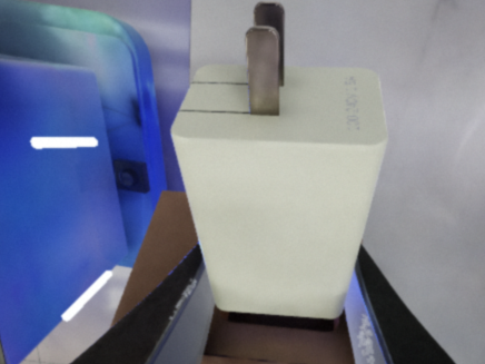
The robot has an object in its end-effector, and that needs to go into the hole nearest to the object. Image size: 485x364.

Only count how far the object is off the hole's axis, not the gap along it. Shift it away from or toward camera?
Away
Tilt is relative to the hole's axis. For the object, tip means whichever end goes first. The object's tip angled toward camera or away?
toward
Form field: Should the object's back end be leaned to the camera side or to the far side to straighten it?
The back end should be leaned 5° to the camera side.
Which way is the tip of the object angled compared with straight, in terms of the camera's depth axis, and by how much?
Toward the camera, 5°
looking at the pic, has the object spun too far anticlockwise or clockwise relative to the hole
anticlockwise
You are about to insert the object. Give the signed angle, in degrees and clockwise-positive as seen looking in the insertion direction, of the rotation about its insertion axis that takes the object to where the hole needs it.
+2°
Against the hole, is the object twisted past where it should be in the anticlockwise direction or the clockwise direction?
anticlockwise
